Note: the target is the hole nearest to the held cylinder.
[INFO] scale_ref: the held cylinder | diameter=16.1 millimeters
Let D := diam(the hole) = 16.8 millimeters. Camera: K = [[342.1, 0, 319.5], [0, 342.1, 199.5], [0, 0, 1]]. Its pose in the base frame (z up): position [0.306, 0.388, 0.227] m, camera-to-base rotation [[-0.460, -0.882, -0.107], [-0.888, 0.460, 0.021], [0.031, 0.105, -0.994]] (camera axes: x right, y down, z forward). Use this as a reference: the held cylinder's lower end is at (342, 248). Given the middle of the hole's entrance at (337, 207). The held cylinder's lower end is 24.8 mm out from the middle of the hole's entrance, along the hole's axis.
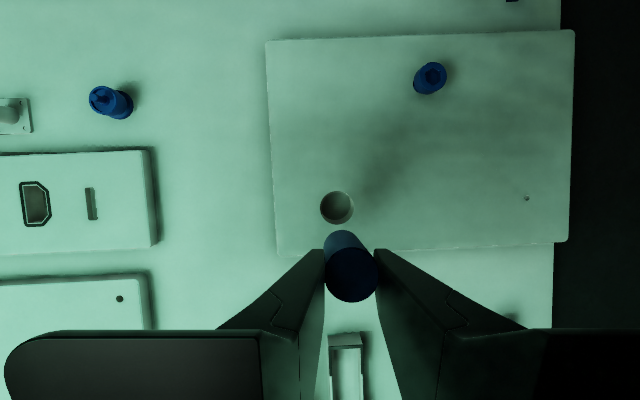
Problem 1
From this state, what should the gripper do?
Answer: Swing the held cylinder's tail end 2.1° right and 5.1° down in the image, pivoting on its leading end. Shift the held cylinder 14 mm up in the image. Then slide it straight in.
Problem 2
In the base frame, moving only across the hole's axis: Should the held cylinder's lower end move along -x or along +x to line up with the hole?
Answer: +x
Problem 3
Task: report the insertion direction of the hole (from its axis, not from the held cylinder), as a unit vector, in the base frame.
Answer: [0.00, 0.00, -1.00]
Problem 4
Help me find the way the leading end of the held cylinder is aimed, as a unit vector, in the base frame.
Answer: [-0.10, 0.01, -1.00]
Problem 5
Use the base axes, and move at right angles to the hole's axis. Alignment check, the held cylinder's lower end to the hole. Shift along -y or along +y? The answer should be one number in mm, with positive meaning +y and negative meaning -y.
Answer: -6
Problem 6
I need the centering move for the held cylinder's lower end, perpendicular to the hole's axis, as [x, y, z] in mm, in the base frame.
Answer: [12.9, -6.4, 0.0]
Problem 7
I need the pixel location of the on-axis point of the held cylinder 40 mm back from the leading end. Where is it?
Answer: (349, 268)
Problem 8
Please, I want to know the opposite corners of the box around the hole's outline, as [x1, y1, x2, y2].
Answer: [320, 191, 353, 224]
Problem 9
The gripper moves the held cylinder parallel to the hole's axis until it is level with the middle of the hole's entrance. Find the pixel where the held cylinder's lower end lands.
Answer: (337, 236)
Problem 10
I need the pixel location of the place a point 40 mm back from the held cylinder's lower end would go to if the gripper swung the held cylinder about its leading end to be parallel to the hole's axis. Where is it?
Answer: (354, 279)
